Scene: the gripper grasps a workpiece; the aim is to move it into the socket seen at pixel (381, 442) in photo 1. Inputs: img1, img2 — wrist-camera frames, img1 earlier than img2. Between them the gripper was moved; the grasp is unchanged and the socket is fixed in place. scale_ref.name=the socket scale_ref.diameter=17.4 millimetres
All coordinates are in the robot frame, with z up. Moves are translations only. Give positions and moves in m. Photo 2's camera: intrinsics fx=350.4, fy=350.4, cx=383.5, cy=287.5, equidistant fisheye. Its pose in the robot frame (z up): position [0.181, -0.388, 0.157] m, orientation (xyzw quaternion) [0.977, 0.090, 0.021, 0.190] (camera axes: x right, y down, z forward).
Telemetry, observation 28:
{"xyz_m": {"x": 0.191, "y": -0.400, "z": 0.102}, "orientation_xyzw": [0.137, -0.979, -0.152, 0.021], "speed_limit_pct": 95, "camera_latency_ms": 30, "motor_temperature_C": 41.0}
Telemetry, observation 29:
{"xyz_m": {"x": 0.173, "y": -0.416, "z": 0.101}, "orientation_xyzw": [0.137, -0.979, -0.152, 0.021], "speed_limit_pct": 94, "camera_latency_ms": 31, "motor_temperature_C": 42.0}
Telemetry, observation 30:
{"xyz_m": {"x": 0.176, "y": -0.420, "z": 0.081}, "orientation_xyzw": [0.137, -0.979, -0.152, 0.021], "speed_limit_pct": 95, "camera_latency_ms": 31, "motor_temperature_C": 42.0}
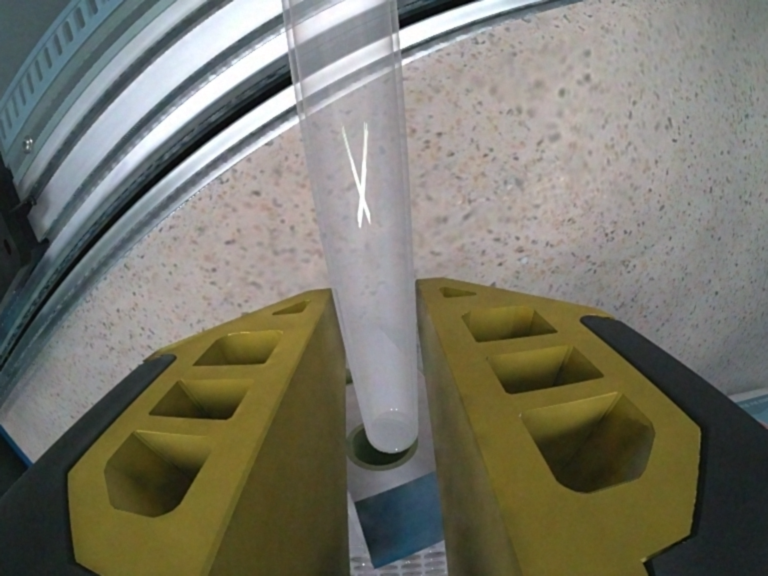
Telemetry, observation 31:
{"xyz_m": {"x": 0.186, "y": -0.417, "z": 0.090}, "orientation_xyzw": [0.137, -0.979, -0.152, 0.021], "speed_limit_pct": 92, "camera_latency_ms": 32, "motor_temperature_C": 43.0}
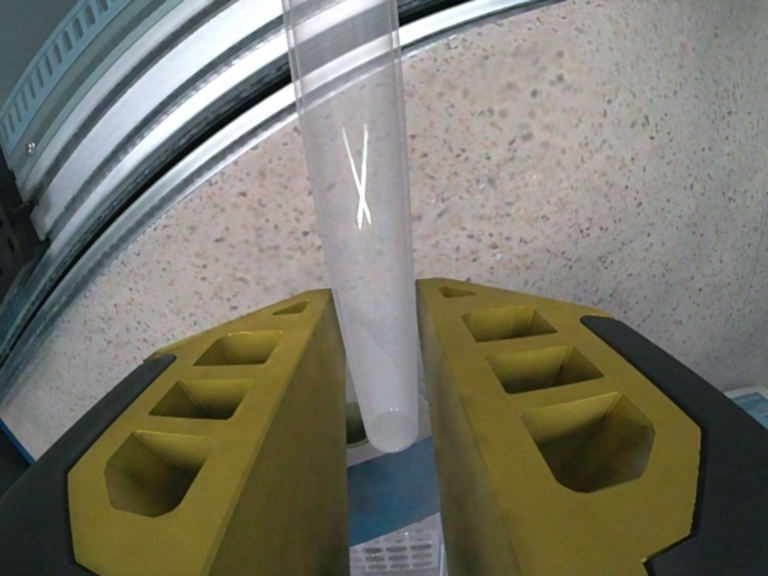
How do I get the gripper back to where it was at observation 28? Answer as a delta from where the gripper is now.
{"x": 0.005, "y": 0.017, "z": 0.012}
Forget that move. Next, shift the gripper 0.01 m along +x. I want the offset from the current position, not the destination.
{"x": 0.010, "y": 0.000, "z": 0.000}
